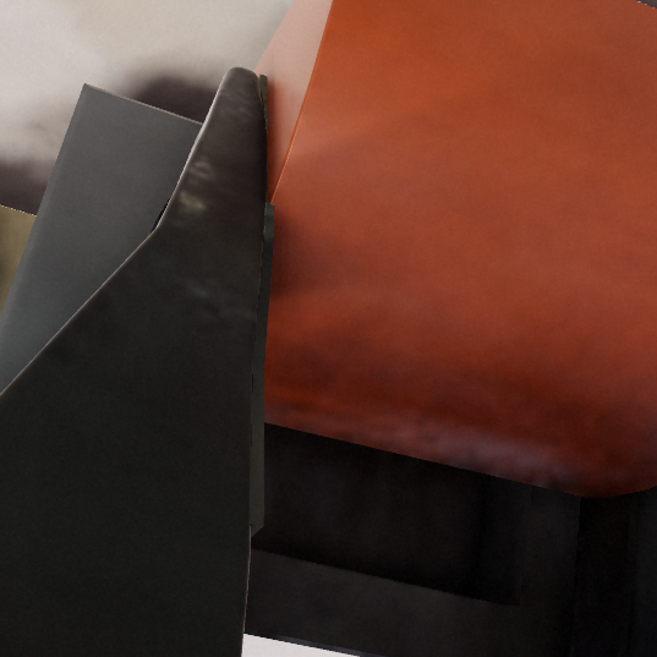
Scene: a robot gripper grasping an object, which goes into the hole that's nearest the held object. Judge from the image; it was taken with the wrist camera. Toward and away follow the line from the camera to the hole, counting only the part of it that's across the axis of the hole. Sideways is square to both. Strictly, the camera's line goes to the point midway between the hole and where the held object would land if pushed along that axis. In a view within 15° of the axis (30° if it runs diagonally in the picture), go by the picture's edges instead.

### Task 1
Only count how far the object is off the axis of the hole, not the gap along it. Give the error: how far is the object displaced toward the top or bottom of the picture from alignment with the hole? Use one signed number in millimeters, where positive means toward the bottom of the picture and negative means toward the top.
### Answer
-6.2 mm
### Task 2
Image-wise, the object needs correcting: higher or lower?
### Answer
Lower
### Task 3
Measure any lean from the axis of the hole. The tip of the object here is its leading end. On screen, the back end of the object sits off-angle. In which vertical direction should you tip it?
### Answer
Up
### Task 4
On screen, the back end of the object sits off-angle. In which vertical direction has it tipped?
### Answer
Down
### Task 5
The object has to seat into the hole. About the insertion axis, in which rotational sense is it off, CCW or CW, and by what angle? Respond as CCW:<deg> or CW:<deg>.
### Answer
CCW:2
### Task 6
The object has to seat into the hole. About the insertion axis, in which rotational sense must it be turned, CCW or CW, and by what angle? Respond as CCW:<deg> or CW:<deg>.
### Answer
CW:2
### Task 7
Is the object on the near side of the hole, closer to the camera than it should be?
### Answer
No
